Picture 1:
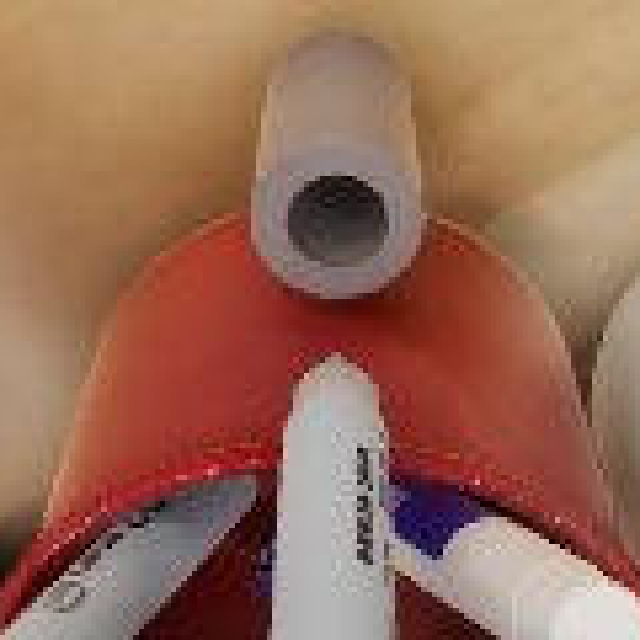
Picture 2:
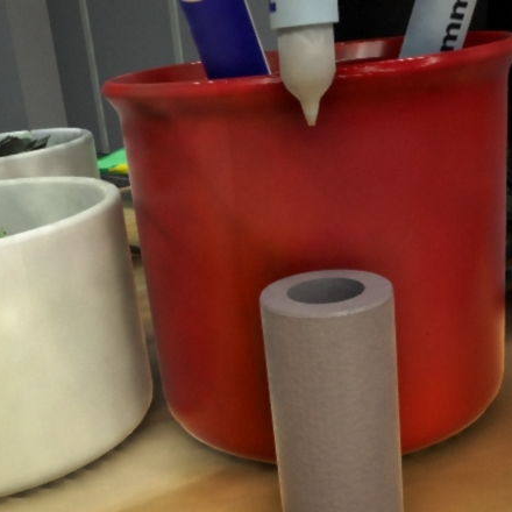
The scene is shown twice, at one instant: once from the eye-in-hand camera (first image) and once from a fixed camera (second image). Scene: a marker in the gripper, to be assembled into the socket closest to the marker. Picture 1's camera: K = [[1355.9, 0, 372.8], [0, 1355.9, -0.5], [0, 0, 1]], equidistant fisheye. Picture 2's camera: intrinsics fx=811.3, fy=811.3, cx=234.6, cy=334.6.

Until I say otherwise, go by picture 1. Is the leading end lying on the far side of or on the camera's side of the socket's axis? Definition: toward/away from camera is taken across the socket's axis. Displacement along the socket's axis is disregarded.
Far side
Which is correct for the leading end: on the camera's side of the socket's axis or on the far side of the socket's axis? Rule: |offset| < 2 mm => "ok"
Far side
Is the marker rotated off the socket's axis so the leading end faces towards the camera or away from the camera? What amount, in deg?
2 degrees towards
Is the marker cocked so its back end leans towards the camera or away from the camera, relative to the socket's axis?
Away
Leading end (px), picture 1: (336, 357)
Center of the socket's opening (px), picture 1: (337, 221)
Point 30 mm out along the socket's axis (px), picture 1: (336, 340)
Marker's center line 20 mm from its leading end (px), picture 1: (335, 467)
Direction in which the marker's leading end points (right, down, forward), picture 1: [-0.02, -0.31, 0.95]
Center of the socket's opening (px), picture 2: (325, 290)
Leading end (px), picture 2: (311, 125)
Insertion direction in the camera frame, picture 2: [0.11, 0.92, 0.37]
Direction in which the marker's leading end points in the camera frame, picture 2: [0.11, 0.94, 0.33]
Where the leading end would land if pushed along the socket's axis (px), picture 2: (324, 282)
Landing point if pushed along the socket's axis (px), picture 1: (337, 250)
